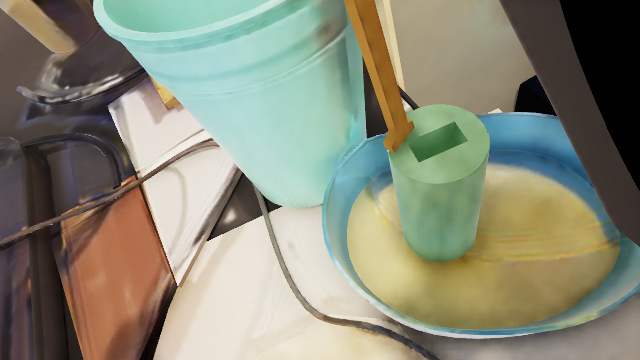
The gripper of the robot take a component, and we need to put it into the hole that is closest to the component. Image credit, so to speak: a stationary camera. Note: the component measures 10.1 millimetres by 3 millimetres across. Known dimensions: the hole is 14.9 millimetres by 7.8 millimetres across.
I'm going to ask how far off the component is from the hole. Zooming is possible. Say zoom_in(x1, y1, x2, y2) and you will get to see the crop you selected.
zoom_in(280, 0, 530, 250)
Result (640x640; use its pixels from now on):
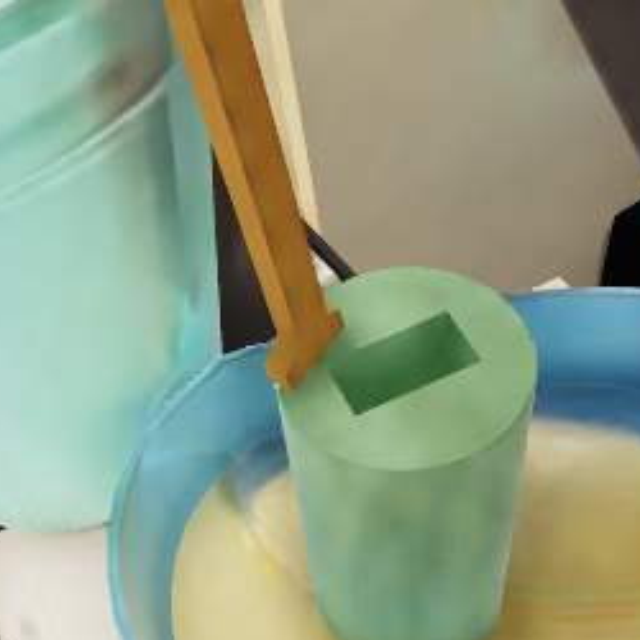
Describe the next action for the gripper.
Swing the component's upper end 6° right, pivoting on its lower end. Roll it 29° clockwise, as seen from its upper end. Move the component 9.9 mm right. Then guide it straight in.
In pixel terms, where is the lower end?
[308, 354]
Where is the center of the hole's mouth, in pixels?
[401, 362]
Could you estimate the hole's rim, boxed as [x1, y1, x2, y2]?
[323, 310, 483, 416]
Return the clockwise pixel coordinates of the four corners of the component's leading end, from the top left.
[323, 316], [345, 326], [292, 393], [270, 382]
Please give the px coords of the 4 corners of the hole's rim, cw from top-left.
[323, 364], [446, 310], [483, 360], [355, 416]
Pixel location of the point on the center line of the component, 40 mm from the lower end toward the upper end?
[215, 64]
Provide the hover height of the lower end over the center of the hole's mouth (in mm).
2.6 mm
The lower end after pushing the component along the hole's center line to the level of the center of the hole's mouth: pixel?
[309, 368]
